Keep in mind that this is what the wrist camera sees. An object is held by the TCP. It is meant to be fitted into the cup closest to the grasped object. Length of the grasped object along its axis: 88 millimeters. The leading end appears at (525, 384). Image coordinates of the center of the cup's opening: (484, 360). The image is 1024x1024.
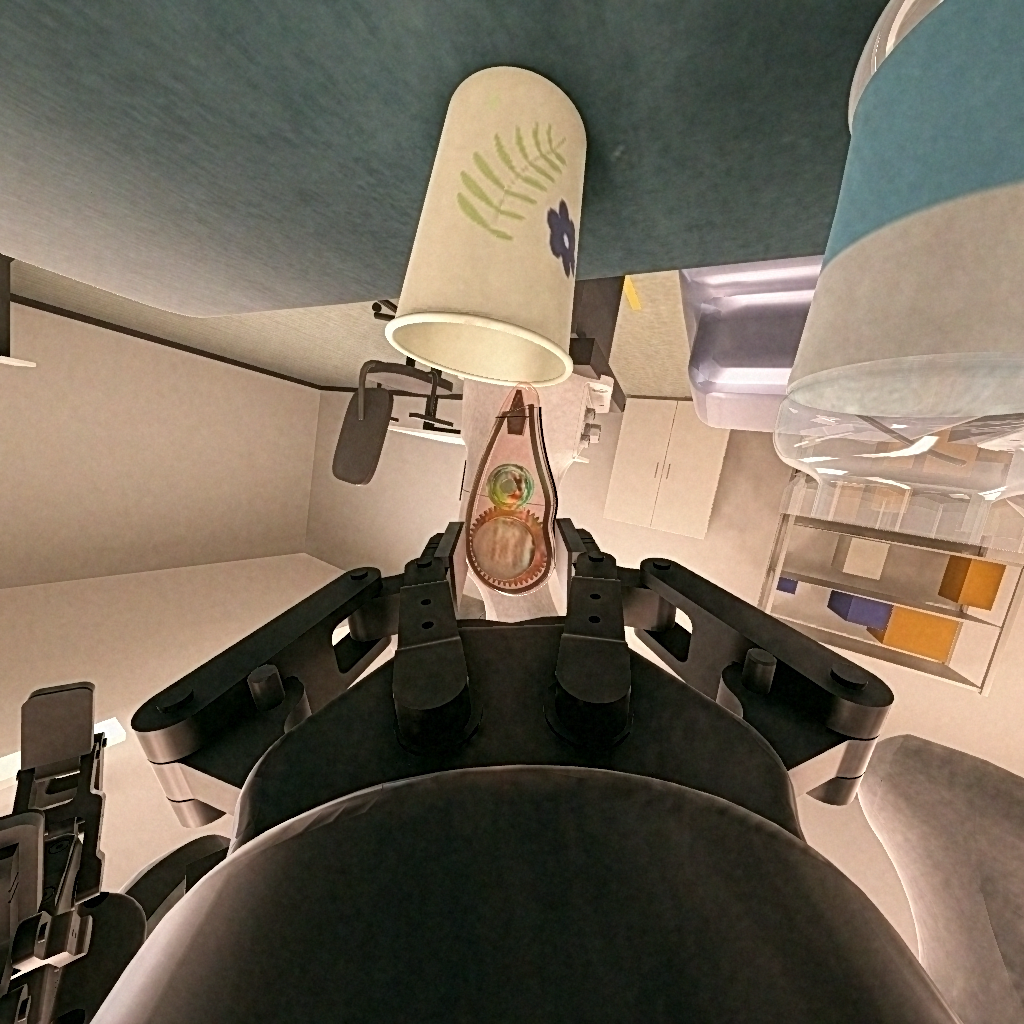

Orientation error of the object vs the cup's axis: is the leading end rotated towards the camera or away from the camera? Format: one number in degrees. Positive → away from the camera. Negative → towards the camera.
0
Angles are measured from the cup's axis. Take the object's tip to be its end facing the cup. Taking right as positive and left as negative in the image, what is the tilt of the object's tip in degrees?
-6°
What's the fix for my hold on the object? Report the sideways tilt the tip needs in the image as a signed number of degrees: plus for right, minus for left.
6°
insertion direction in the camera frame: [0.17, -0.98, -0.12]
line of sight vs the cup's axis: 75°
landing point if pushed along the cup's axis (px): (528, 368)
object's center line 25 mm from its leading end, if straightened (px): (515, 445)
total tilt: 6°
